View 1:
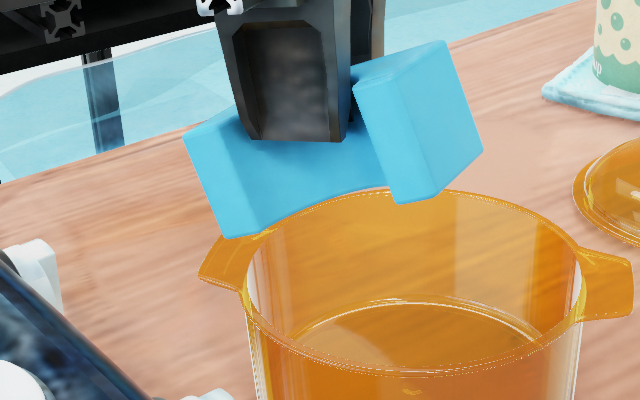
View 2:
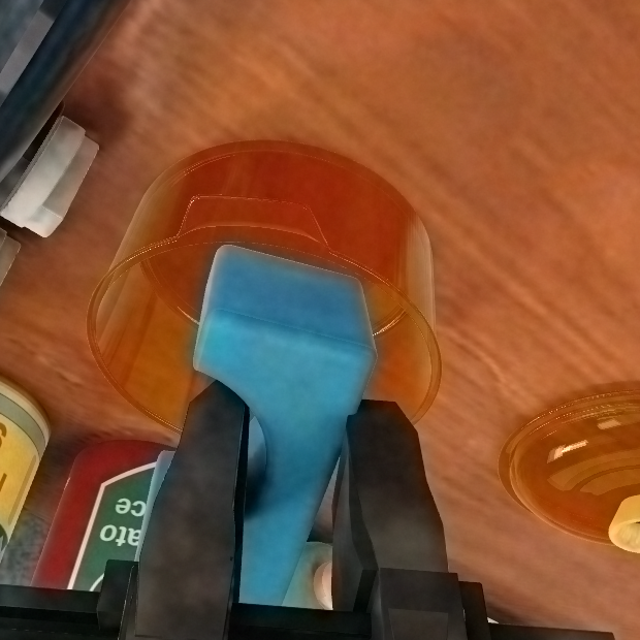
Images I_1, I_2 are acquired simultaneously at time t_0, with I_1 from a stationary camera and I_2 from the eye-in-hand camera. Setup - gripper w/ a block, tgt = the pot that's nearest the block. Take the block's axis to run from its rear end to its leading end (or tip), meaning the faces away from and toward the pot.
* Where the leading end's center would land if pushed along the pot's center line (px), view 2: (263,325)
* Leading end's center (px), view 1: (351,197)

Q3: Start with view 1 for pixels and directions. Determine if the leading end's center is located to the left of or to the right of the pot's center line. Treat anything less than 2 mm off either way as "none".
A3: Left

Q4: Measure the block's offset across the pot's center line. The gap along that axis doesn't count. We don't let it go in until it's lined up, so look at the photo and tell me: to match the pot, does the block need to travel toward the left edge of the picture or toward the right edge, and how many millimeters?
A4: Toward the right edge, 15 mm
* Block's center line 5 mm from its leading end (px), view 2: (250,400)
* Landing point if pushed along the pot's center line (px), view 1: (354,258)
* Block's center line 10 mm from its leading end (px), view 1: (337,160)
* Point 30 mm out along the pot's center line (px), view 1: (410,159)
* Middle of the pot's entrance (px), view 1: (411,266)

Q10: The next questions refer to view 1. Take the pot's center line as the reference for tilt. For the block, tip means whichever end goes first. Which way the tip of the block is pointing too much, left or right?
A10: It points too much to the right.
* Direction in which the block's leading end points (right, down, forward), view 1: [0.36, 0.91, 0.22]
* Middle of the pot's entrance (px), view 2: (259,364)
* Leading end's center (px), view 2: (251,387)
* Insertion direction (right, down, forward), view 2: [0.15, -0.68, 0.71]

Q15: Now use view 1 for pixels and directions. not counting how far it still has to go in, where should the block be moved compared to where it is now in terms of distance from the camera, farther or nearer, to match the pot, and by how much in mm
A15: nearer, 4 mm

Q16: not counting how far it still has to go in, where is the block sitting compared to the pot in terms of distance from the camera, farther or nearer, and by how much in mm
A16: farther, 4 mm
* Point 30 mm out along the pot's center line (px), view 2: (238,471)

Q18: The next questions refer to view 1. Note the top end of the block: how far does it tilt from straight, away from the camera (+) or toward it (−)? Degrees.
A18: 12.8°

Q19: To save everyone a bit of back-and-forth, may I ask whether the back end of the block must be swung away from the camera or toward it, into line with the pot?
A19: Toward
